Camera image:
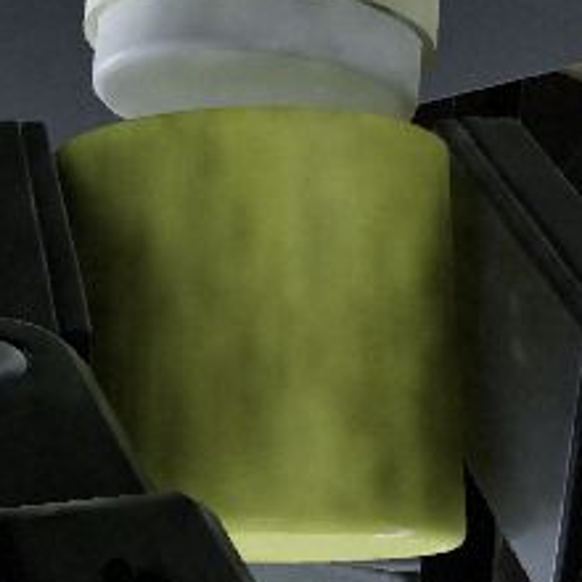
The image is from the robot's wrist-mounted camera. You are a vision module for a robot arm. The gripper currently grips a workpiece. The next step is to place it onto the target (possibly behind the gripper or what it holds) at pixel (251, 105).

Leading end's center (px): (246, 158)
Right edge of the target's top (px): (417, 121)
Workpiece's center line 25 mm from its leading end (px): (257, 484)
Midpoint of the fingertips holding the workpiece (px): (230, 235)
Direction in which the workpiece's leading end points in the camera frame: [0.01, -0.96, 0.27]
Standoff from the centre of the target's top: 3.5 mm
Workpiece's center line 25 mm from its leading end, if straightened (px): (215, 479)
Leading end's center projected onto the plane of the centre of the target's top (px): (251, 115)
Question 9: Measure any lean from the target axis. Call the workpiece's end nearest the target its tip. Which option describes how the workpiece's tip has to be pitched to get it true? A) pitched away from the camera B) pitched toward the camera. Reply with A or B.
A
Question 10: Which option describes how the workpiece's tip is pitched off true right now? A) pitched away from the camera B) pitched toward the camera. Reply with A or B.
B
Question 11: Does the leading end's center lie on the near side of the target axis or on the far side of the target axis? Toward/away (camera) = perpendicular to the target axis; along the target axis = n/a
Far side
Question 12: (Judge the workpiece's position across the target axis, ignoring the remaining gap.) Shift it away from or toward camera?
Toward
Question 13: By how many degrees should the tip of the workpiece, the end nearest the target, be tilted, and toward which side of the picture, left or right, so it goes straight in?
7° to the right
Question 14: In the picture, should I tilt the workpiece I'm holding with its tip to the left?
No
